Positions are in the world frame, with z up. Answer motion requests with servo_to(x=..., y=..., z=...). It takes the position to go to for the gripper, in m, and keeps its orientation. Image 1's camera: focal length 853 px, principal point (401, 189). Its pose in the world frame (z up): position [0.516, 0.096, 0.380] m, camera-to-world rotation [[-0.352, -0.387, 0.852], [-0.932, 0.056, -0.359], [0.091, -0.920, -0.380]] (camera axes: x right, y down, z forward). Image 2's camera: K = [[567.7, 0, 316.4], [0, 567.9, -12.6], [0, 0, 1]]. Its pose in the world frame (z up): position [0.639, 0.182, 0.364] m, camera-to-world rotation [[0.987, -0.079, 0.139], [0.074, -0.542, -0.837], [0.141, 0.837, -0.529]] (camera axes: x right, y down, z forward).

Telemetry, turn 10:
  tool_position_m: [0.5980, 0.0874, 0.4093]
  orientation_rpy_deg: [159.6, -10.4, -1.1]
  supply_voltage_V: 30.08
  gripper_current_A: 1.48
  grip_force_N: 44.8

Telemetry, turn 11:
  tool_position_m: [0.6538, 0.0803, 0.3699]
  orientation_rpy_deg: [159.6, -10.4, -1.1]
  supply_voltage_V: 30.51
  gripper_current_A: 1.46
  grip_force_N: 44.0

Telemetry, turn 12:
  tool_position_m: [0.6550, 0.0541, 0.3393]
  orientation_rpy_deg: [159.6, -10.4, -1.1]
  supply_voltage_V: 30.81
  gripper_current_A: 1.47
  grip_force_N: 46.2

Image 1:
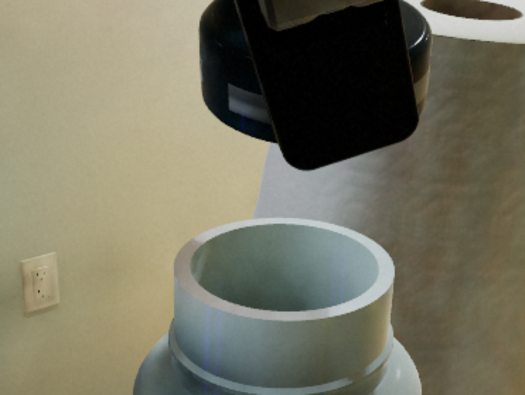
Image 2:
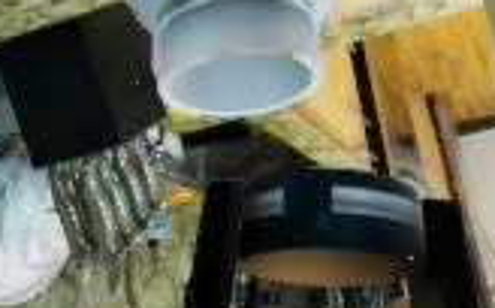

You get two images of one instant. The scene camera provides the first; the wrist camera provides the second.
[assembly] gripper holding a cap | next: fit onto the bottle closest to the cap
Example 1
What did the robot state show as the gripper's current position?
[0.6550, 0.0541, 0.3393]

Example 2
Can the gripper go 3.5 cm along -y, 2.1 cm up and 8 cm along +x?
servo_to(x=0.7350, y=0.0191, z=0.3603)

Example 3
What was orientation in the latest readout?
[159.6, -10.4, -1.1]
